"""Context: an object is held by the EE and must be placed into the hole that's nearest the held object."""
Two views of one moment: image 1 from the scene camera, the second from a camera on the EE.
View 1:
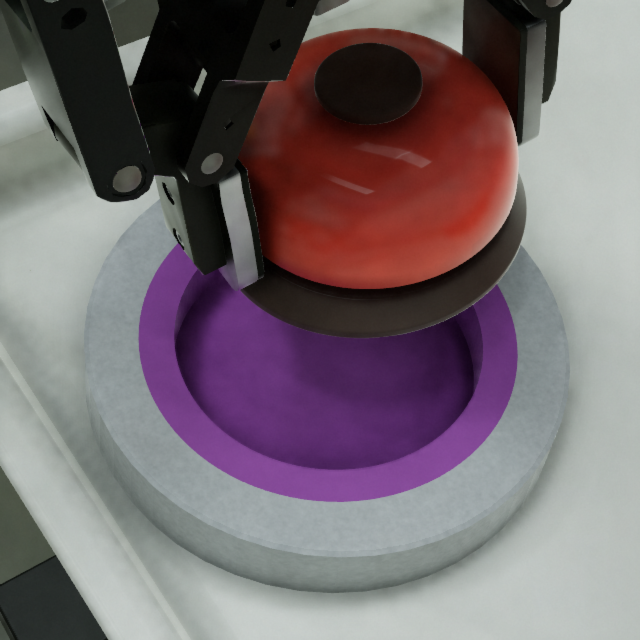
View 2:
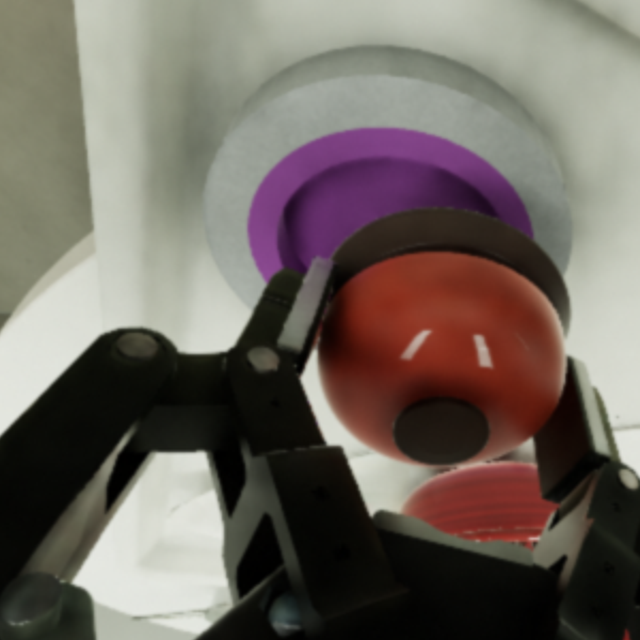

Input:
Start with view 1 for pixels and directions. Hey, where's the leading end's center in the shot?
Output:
[368, 215]
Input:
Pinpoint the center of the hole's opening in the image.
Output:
[329, 337]
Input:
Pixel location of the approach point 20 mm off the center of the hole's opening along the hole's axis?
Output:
[338, 287]
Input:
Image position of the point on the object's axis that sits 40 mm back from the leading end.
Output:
[365, 93]
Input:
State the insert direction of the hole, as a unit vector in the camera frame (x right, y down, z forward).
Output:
[-0.10, 0.57, 0.81]
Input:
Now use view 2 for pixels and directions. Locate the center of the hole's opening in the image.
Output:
[395, 259]
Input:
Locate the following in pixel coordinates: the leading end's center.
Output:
[445, 316]
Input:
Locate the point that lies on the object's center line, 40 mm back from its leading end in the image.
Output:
[437, 424]
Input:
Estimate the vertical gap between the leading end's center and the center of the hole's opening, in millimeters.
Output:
28 mm
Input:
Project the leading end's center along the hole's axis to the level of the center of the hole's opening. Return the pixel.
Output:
[443, 252]
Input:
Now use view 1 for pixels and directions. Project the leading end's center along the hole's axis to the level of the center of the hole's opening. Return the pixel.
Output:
[354, 288]
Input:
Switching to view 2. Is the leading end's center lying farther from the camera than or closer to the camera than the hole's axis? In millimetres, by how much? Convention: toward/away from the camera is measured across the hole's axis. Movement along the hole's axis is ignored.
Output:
Closer, 4 mm
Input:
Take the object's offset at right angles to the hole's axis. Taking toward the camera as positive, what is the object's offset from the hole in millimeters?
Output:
4 mm
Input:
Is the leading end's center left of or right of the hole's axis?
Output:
Right
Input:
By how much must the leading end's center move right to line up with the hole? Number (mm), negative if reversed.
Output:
-16
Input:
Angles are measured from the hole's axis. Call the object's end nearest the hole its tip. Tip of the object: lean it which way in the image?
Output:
Left
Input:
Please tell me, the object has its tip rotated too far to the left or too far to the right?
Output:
Too far to the right.
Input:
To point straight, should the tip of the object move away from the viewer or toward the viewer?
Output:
toward
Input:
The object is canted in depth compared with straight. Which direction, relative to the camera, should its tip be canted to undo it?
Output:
Toward the camera
